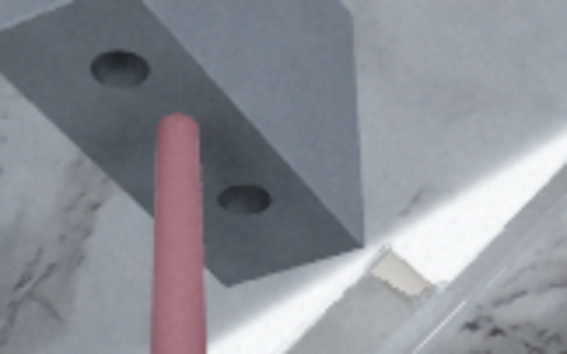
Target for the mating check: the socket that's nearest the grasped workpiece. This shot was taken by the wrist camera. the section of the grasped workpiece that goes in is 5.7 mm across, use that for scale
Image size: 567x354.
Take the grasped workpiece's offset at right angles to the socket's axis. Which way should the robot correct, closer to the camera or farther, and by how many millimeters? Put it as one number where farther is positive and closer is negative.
-2.5 mm
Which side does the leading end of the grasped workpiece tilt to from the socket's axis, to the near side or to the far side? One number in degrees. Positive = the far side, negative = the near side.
0
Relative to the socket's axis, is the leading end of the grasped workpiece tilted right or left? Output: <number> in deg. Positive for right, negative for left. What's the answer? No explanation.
-1
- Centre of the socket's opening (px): (119, 69)
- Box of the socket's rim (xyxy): [90, 50, 149, 88]
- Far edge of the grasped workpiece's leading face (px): (176, 135)
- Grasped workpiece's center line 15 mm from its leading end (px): (177, 235)
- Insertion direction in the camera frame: [0.03, -0.83, 0.56]
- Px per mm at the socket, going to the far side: 5.7
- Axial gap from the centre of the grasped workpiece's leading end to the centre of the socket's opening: 0.53 cm
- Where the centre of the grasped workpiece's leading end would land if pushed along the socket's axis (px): (178, 85)
